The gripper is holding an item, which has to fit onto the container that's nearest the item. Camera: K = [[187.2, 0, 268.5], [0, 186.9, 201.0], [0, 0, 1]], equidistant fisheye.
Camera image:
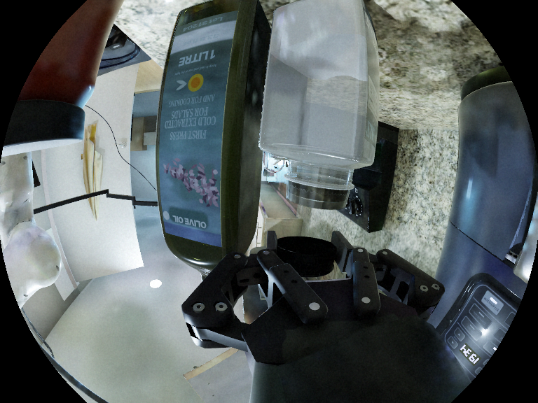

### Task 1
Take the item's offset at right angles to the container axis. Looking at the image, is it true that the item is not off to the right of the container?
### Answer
Yes

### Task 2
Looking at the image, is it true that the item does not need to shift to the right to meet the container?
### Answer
No

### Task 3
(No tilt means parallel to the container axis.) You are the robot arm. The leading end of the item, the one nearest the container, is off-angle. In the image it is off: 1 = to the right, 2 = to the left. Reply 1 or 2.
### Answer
2

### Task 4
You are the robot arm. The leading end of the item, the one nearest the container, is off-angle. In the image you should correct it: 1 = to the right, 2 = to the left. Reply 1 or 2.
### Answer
1

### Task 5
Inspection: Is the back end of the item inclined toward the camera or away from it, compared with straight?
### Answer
The back end is inclined 11° toward the camera.

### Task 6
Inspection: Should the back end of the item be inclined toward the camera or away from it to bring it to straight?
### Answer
The back end should be inclined 11° away from the camera.

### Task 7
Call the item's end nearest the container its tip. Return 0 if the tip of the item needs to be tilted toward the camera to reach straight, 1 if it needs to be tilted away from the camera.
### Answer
0
